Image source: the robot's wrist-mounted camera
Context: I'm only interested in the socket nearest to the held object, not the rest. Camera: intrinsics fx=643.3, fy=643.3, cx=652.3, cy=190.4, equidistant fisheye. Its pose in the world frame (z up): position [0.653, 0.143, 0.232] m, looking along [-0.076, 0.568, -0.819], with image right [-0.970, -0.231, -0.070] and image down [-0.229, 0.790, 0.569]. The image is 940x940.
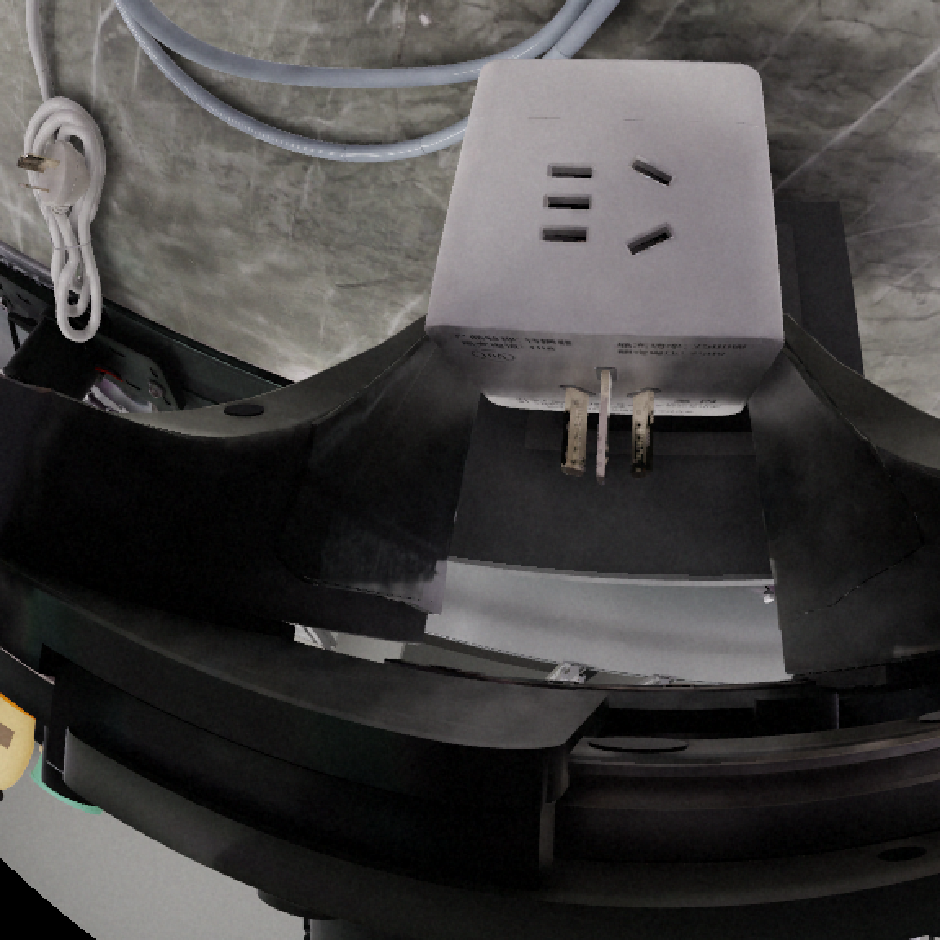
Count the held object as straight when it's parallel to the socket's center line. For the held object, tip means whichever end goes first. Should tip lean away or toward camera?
toward

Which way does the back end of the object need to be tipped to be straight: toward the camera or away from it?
The back end needs to be tipped away from the camera.

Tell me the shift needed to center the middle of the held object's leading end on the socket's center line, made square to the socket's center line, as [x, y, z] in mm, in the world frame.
[-12.1, -3.4, -0.8]

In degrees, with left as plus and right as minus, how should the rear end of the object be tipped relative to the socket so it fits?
+2°

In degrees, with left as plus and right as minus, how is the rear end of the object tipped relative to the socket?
-2°

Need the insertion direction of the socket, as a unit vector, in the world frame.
[-0.24, 0.92, -0.31]

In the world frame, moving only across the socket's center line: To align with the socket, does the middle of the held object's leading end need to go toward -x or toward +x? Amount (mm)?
-x, 12.1 mm

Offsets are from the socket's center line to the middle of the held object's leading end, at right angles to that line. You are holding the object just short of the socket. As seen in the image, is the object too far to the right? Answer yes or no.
No

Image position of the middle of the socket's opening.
(670, 329)

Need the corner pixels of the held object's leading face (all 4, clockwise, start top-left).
(526, 203), (725, 208), (730, 416), (502, 407)

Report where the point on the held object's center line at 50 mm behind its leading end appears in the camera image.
(611, 206)

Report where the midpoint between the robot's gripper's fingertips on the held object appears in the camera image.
(614, 277)

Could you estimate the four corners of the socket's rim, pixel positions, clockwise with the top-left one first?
(572, 238), (773, 239), (786, 431), (550, 427)

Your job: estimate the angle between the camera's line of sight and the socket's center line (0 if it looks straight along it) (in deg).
25°

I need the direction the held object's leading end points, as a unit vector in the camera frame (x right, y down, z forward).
[-0.01, 0.52, 0.85]

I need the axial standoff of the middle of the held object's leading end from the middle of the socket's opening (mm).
16.3 mm

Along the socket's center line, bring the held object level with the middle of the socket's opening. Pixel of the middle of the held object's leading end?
(625, 330)

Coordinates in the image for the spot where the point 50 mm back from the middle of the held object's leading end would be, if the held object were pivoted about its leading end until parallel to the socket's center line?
(599, 183)

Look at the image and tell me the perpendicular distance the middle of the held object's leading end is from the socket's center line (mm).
12.6 mm
